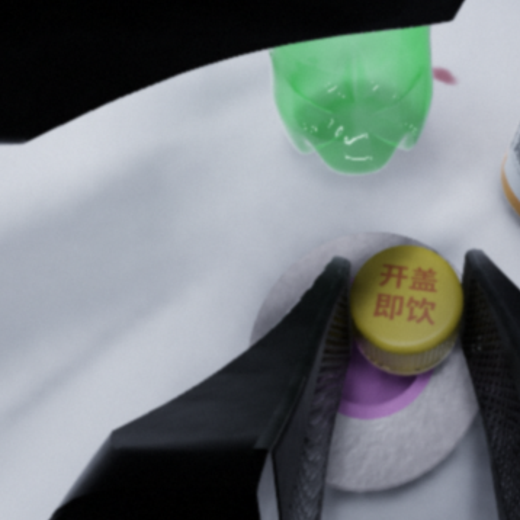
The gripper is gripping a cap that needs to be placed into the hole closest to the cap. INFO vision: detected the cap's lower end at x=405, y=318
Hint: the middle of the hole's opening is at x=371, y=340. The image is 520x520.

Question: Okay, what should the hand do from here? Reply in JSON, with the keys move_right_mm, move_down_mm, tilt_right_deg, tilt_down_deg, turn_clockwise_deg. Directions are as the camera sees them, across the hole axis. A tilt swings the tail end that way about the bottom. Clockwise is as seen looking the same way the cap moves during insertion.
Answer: {"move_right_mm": -9.7, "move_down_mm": 5.1, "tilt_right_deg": 2, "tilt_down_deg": 7, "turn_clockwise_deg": 0}
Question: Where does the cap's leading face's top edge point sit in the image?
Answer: x=406, y=269
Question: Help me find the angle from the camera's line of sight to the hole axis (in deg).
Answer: 12.0
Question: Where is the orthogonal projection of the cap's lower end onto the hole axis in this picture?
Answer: x=371, y=336
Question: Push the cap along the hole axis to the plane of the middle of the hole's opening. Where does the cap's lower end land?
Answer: x=404, y=322
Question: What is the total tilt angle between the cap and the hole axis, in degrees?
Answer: 7.4
